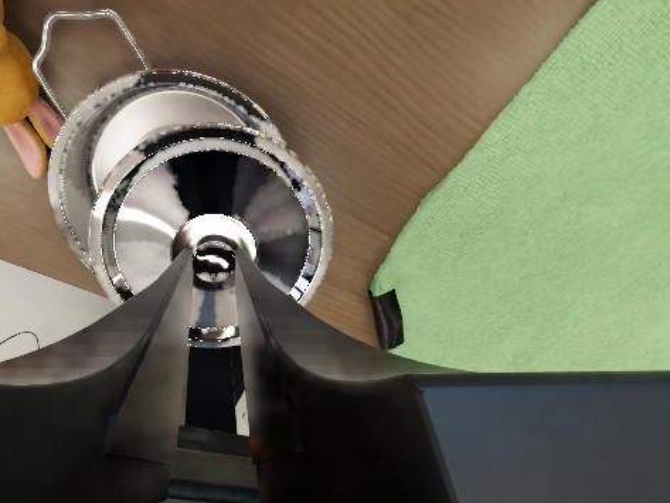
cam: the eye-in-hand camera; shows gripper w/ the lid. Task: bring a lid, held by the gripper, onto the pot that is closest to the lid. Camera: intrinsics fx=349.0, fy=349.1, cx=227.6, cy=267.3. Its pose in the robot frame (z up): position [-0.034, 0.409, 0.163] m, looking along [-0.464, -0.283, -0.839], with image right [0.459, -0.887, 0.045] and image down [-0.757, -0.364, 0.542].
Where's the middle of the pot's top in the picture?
(176, 209)

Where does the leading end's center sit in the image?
(213, 250)

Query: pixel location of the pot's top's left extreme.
(47, 197)

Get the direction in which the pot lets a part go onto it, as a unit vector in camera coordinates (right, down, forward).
[-0.05, -0.54, 0.84]

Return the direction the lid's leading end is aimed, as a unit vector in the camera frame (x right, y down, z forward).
[-0.06, -0.47, 0.88]

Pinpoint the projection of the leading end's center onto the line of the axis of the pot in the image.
(174, 217)

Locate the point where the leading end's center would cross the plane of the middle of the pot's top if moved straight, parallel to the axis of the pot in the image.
(213, 241)

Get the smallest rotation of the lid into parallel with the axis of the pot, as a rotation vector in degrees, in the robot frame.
[2, -5, 0]

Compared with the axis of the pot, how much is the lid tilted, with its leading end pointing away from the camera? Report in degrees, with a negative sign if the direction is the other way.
+5

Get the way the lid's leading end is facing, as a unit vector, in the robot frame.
[-0.09, -0.03, -1.00]

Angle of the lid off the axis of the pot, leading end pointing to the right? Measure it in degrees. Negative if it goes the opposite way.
0

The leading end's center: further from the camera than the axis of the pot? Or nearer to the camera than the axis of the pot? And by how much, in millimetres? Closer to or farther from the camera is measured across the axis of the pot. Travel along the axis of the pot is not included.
Further, 13.4 mm

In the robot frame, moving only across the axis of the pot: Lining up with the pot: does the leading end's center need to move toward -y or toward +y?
+y

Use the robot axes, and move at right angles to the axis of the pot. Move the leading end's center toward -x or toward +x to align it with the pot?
+x
